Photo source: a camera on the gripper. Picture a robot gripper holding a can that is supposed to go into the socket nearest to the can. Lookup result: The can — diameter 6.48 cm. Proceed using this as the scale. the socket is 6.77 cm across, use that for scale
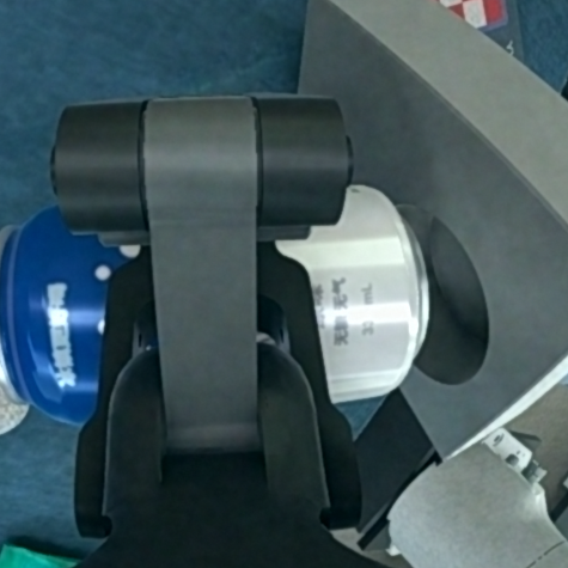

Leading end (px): (392, 288)
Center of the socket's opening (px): (422, 297)
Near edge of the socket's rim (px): (477, 275)
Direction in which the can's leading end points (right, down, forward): [0.99, -0.06, 0.14]
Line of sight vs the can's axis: 66 degrees
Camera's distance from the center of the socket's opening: 18.7 cm
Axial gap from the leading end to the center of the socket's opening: 18 mm
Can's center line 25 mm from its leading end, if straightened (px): (323, 315)
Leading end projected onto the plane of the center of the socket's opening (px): (436, 269)
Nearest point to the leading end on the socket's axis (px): (380, 315)

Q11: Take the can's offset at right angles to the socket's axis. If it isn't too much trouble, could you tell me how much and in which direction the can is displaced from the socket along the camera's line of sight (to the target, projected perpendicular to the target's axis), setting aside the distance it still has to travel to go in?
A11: 14 mm toward the camera

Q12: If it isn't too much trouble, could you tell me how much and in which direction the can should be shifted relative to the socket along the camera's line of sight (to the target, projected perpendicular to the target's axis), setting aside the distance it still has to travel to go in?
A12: 14 mm away from the camera

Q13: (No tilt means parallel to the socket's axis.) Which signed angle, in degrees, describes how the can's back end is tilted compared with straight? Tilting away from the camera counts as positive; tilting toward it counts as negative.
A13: +4°

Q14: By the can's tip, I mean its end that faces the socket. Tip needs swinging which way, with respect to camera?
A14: Away from the camera.

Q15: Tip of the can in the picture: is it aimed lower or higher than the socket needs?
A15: lower

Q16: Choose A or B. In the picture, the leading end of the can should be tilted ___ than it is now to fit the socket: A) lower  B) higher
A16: B
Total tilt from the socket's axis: 15 degrees
